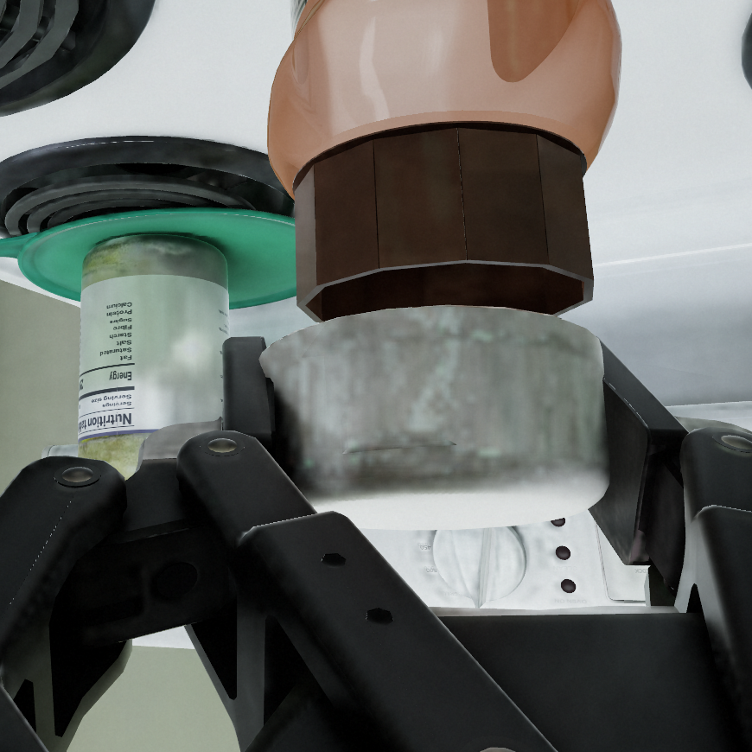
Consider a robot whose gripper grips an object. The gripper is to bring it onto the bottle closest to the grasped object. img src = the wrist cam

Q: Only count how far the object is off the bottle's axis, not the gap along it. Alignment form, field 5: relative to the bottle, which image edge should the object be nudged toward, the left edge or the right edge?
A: Right edge

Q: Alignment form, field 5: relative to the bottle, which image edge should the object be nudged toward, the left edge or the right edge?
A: Right edge

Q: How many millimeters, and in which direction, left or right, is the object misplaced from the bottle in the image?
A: 4 mm, left

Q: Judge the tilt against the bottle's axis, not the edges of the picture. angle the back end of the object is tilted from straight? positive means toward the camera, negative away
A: +6°

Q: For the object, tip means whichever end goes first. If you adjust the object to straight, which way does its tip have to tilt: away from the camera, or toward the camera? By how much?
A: Toward the camera, 6 degrees

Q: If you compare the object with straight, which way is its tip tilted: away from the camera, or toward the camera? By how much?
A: Away from the camera, 6 degrees
